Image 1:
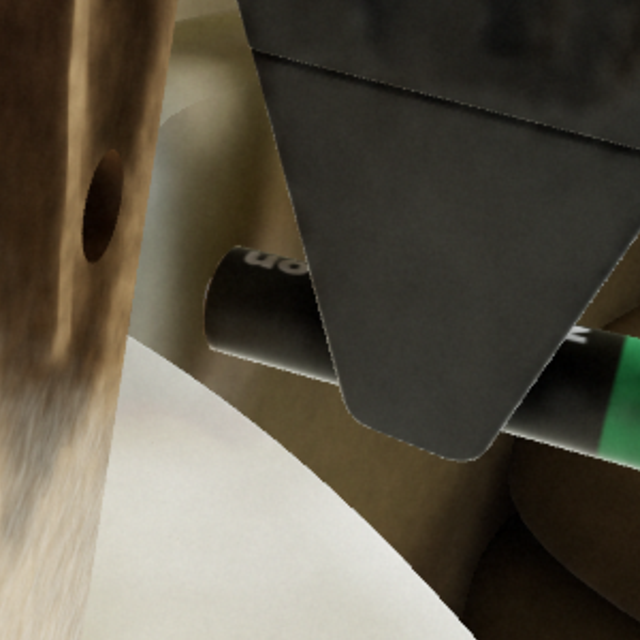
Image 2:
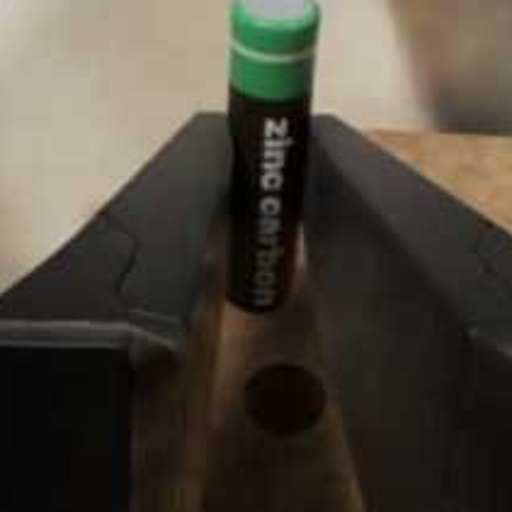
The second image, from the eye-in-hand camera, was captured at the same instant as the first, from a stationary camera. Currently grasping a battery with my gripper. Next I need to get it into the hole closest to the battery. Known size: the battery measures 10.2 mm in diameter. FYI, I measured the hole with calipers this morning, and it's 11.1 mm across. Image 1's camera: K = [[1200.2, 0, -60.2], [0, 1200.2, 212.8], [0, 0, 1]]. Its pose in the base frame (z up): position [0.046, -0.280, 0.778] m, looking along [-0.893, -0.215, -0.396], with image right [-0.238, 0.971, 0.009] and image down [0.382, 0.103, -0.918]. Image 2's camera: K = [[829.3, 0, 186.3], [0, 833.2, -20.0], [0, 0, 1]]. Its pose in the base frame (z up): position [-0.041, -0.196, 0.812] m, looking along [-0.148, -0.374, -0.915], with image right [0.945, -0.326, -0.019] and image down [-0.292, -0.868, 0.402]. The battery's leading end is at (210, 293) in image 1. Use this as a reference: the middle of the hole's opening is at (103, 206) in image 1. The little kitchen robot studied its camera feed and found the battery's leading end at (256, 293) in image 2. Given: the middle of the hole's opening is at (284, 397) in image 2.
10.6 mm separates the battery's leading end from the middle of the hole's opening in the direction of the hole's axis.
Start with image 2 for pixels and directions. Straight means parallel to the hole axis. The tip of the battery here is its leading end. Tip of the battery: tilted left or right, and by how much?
Left by 6°
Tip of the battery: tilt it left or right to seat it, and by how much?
Right by 6°
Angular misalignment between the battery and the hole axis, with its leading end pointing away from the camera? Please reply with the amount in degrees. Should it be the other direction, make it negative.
+1
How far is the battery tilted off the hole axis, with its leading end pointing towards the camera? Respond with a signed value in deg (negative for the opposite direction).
-1
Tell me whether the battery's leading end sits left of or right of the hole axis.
left
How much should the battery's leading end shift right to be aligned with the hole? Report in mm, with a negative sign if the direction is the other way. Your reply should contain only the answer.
+2.7
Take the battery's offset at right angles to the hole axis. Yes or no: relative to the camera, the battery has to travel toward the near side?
Yes
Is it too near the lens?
No
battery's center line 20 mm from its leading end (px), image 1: (425, 348)
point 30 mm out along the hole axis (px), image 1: (434, 272)
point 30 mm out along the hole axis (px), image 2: (272, 217)
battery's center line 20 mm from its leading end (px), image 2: (264, 175)
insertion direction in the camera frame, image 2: [0.09, 0.91, 0.40]
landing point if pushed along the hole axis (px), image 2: (260, 350)
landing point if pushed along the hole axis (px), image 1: (107, 270)
